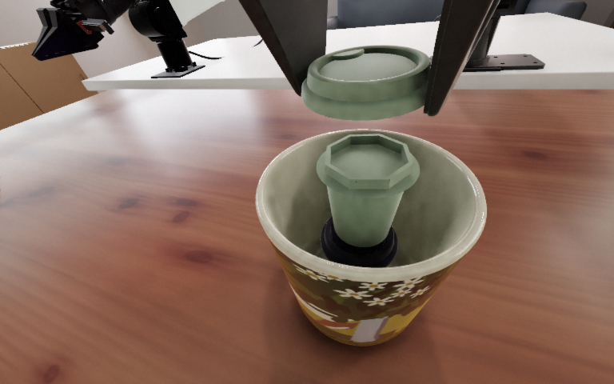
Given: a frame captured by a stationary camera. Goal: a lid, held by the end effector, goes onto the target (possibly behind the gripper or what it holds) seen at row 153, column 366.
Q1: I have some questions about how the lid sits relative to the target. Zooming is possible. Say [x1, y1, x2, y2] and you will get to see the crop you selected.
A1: [280, 20, 470, 210]
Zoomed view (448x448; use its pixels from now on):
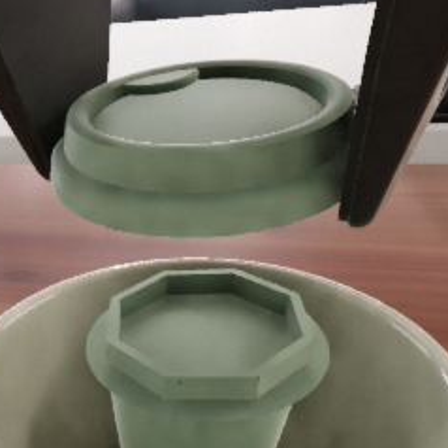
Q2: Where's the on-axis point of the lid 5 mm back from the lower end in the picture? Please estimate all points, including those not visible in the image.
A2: (201, 119)
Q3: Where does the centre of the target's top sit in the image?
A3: (203, 315)
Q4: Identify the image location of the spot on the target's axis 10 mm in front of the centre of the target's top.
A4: (209, 252)
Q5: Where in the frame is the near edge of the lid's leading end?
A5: (191, 239)
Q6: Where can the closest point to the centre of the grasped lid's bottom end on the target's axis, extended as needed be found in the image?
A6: (216, 162)
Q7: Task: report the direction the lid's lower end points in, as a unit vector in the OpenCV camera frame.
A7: [0.12, 0.70, 0.70]
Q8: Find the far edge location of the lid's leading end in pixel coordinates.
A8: (204, 112)
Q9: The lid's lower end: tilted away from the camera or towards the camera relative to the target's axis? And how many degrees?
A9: 4° away
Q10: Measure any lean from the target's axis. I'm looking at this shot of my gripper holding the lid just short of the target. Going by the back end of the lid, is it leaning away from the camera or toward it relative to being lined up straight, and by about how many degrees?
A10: Toward the camera, 4°
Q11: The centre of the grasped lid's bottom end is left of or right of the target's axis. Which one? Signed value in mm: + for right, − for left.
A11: -2.0
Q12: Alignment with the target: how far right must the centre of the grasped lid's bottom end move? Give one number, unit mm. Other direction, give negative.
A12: 2.0
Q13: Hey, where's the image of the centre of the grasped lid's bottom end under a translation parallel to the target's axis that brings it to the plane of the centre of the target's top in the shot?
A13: (189, 317)
